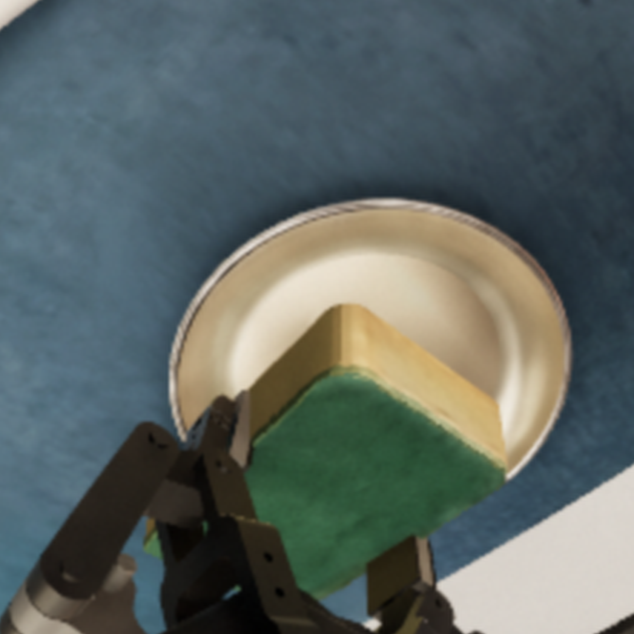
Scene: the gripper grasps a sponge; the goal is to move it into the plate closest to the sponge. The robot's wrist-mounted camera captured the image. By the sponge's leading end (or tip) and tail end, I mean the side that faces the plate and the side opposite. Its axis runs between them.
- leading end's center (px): (317, 448)
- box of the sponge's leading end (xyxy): [149, 288, 510, 554]

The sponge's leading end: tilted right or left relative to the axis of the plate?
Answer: right

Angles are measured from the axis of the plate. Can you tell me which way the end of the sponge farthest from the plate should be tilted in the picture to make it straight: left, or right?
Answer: Right
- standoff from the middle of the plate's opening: 13 mm
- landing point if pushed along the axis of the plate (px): (314, 425)
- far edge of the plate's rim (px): (391, 529)
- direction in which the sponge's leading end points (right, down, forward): [0.02, -0.79, 0.62]
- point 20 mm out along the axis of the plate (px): (385, 433)
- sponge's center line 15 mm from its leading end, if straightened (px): (320, 479)
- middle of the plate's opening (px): (376, 396)

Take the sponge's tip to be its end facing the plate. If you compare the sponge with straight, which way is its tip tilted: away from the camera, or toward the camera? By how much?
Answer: Toward the camera, 7 degrees

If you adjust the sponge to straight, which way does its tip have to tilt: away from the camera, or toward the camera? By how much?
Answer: Away from the camera, 7 degrees

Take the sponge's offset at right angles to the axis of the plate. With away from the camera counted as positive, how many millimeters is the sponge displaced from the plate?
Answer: 8 mm

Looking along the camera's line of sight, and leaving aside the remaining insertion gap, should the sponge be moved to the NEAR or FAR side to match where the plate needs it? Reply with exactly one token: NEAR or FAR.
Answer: NEAR

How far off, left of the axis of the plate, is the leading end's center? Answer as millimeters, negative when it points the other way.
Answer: 22

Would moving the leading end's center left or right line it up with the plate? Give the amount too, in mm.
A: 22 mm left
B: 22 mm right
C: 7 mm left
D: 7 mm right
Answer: B
